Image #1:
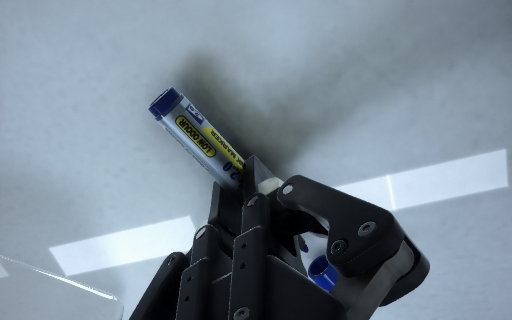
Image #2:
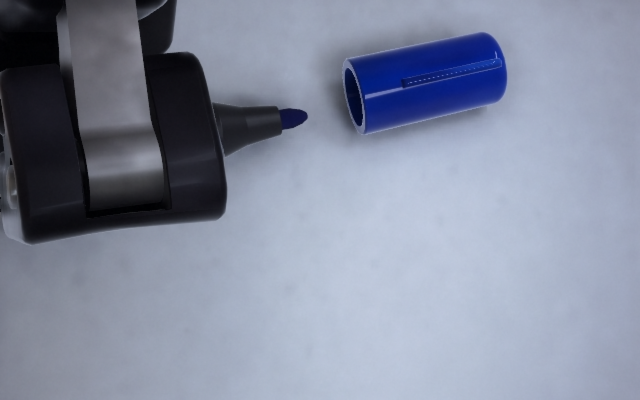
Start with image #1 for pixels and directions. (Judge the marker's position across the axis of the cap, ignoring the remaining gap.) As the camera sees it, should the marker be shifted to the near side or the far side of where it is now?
the near side

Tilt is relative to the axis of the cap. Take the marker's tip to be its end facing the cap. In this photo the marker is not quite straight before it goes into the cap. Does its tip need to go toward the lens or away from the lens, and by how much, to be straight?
Toward the lens, 4°

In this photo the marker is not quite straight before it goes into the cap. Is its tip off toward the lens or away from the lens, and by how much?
Away from the lens, 4°
